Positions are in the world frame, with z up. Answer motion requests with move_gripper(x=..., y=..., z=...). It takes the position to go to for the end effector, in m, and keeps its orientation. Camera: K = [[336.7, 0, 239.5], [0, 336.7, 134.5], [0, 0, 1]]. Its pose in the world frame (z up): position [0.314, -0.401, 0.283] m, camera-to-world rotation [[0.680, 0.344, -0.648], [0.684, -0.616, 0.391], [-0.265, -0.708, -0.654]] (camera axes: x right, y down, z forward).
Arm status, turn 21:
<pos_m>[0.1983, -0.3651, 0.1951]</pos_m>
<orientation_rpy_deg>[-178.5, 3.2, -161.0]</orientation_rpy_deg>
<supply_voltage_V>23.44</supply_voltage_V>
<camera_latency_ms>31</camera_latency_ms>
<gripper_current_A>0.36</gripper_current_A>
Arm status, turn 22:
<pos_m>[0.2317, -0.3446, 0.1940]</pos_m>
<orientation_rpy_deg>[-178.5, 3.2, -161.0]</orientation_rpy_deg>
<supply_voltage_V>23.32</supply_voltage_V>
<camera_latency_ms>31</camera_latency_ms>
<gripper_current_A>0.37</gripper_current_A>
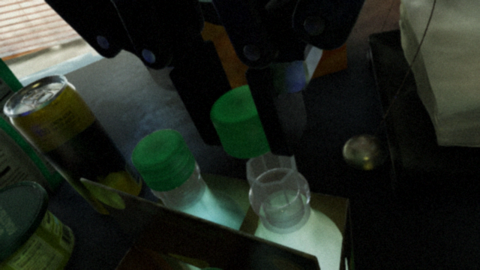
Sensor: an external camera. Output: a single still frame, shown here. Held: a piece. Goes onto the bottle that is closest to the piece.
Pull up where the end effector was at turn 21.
[0.1983, -0.3651, 0.1951]

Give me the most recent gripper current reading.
0.37 A
